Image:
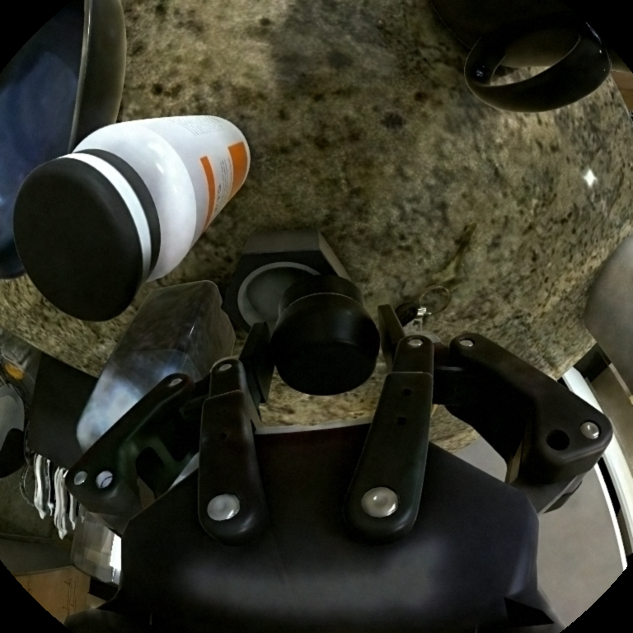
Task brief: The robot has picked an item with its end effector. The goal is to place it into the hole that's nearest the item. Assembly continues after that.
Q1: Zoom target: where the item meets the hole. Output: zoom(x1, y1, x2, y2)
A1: zoom(170, 200, 440, 470)
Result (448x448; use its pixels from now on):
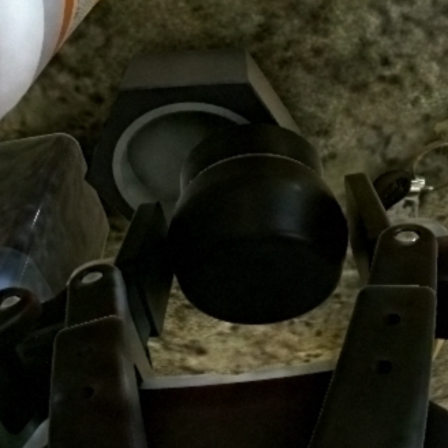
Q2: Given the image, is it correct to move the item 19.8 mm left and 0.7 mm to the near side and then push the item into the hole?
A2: Not yet. Tilt the item's tail end 4 deg to the near side, pivoting on its leading end. Then make that move, and guide it straight in.
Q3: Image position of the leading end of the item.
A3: (252, 181)
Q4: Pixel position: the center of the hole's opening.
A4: (193, 174)
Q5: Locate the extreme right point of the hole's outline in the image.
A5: (266, 174)
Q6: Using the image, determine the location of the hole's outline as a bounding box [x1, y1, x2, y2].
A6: [120, 110, 266, 226]
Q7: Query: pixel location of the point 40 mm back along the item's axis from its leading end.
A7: (261, 281)
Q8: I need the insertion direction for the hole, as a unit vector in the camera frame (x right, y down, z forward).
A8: [-0.03, -0.65, 0.76]
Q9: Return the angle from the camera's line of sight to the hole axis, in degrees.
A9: 38 deg
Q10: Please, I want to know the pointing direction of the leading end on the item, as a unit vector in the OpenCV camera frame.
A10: [-0.05, -0.69, 0.72]
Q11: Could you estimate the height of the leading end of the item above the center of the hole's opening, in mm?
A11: 2.8 mm
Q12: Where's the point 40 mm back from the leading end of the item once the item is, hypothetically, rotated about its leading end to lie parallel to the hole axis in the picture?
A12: (259, 275)
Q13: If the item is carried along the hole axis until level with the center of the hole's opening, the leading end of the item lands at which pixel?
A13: (251, 176)
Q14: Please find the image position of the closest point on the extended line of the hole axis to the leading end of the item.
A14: (192, 179)
